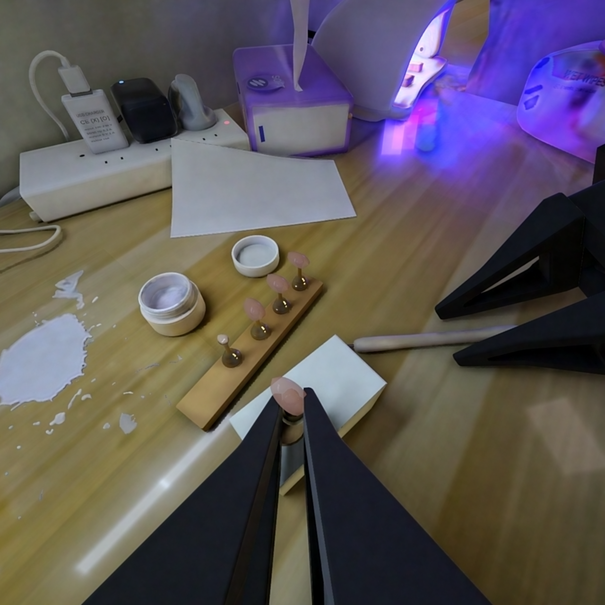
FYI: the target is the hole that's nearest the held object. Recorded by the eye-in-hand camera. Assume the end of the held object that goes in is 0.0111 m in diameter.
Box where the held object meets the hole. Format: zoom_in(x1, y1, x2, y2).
zoom_in(230, 360, 350, 480)
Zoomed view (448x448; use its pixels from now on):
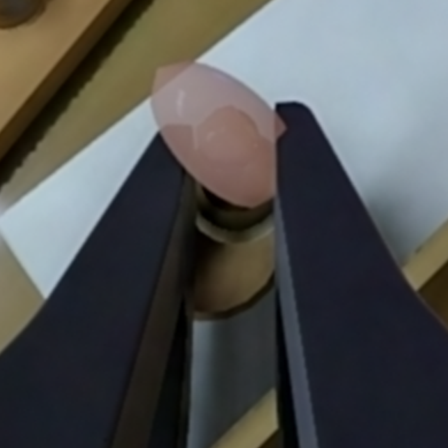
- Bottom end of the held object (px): [237, 187]
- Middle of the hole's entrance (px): [209, 231]
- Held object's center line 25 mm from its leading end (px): [227, 132]
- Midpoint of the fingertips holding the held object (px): [234, 159]
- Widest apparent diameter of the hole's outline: 156 px
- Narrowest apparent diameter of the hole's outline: 146 px
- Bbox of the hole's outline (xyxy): [135, 157, 282, 311]

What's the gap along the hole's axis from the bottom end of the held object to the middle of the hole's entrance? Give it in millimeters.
Hard to tell from nearly end-on: probably 1 to 14 mm. A look from the side would help.
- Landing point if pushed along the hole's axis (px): [238, 195]
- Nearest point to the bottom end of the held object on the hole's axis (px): [207, 224]
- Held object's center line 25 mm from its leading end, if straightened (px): [229, 105]

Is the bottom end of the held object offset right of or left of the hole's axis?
Right

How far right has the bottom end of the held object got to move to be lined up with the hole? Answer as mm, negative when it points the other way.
-3

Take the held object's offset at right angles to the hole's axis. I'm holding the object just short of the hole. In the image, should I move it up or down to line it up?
down

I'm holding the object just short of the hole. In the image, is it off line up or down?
up

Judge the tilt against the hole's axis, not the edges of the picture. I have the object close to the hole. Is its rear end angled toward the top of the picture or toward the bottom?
Bottom
